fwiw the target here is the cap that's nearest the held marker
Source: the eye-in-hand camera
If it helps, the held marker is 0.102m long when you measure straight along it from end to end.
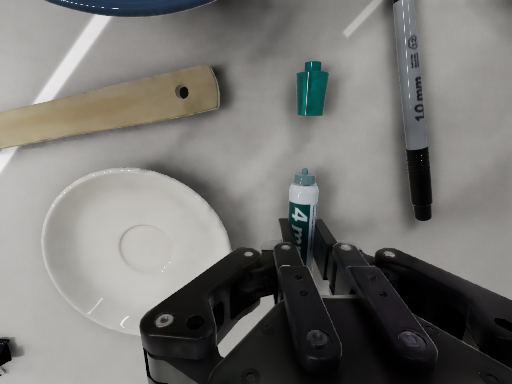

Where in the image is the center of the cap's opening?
x=309, y=115
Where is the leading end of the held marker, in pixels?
x=305, y=167
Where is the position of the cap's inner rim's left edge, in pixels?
x=298, y=115
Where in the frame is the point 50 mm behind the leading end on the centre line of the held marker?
x=300, y=244
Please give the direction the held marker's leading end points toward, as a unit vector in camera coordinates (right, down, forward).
[0.01, -0.96, -0.27]
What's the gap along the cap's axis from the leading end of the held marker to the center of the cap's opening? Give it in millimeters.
29.5 mm
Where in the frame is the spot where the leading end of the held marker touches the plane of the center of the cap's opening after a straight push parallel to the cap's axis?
x=308, y=115
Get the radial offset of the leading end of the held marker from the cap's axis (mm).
6.8 mm
